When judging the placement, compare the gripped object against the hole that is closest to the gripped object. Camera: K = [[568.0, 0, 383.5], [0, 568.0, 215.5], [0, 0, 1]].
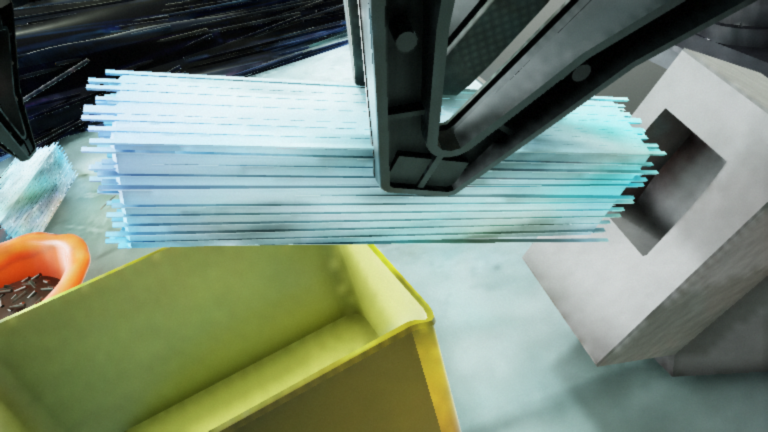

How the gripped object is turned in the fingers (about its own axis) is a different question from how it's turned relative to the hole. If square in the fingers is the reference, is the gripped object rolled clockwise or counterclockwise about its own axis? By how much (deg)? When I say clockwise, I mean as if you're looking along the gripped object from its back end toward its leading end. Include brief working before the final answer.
Across its leading end, its midline runs from (589, 212) to (652, 126)
Square in the fingers, that would run from (590, 213) to (651, 125)
So it's rolled about 1° clockwise
=> 1° clockwise
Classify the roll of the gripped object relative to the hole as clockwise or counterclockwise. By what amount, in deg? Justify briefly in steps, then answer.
Across its leading end, its midline runs from (589, 212) to (652, 126)
Matched to the hole, that would run from (591, 215) to (648, 122)
So it's rolled about 5° clockwise
=> 5° clockwise
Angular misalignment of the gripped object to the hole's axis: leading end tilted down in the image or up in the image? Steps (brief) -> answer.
Leading end at (618, 172)
50 mm back along its center line: (391, 170)
If it were straight, that would be at (424, 149)
The difference has a component of 24.4 px down in the image
At about 5.8 px/mm, that's 24.4 / 5.8 = 4.2 mm
Its back end leans asin(4.2 / 50) = 5° that way, so its leading end points up in the image
=> Up
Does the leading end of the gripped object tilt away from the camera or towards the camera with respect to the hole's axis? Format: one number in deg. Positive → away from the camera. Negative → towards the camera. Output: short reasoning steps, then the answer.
If it were straight, the gripped object would be seen about 36° from end-on
It's seen about 50° from end-on
Its back end leans 50 - 36 = 14° away from the camera, so its leading end points towards the camera
=> -14
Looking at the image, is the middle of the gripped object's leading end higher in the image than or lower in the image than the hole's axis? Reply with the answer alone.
Higher
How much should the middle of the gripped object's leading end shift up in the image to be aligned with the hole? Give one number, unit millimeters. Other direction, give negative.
-1.5
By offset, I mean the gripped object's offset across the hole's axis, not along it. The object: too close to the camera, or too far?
Too close
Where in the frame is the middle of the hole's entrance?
(654, 183)
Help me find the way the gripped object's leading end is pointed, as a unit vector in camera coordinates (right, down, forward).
[0.95, -0.01, 0.30]
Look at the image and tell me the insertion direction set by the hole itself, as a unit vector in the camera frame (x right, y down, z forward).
[0.85, 0.03, 0.52]
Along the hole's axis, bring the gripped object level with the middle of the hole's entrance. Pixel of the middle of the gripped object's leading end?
(669, 178)
